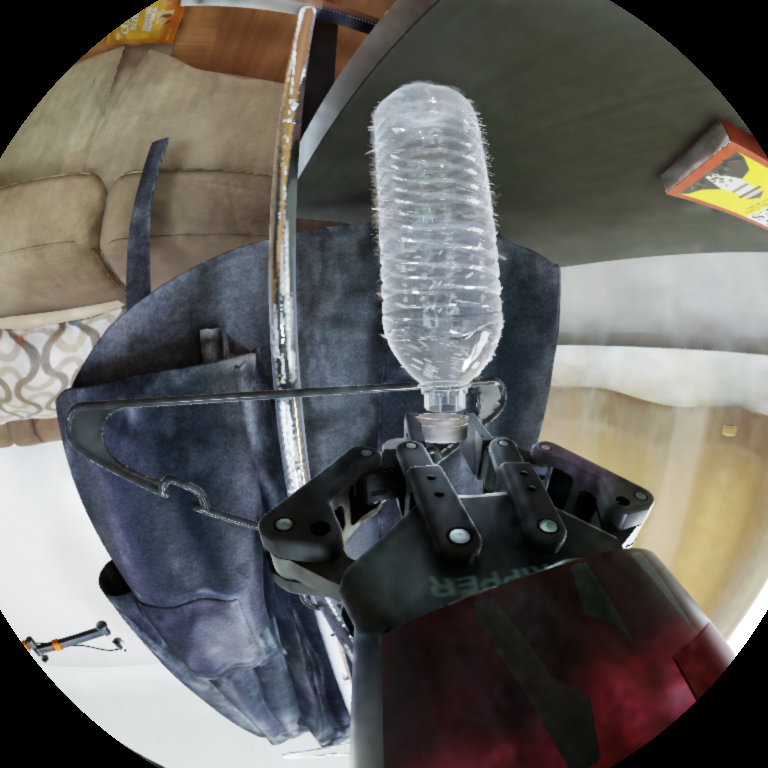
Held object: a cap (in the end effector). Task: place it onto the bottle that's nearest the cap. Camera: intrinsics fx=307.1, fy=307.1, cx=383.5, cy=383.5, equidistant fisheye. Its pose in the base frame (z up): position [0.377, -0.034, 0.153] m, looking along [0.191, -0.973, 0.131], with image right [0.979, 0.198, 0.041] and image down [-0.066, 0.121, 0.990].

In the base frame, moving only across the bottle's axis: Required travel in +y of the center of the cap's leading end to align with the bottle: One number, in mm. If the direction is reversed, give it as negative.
-7.3
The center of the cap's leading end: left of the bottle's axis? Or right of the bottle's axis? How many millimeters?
Left, 1.5 mm
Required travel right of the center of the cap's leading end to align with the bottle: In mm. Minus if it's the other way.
+1.5
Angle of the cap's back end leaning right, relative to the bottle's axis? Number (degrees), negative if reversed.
-1
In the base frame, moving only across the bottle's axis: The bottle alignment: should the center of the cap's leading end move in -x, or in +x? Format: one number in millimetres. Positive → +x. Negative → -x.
+4.6
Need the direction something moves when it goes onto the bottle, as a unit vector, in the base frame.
[0.00, 0.00, -1.00]
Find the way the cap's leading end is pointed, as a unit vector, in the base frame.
[0.06, -0.09, -0.99]
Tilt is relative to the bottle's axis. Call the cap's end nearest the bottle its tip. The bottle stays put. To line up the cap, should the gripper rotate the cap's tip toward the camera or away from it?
Rotate the tip 6° toward the camera.
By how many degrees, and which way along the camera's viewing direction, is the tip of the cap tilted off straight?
6° away from the camera
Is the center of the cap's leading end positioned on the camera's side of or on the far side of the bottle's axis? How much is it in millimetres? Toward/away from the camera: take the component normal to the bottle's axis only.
Can't tell exactly from this view: somewhere between 14.0 mm to the camera's side and 3.0 mm to the camera's side. A closer look or another angle would help.
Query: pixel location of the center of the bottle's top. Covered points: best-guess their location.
x=444, y=407
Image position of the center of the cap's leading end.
x=441, y=416
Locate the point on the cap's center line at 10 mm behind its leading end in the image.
x=441, y=434
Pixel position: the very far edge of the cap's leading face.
x=441, y=412
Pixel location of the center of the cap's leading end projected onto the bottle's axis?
x=444, y=412
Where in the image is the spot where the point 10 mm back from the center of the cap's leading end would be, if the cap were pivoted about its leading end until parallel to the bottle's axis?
x=441, y=434
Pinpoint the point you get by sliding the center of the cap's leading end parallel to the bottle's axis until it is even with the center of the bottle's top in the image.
x=441, y=411
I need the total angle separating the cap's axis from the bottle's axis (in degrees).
6°
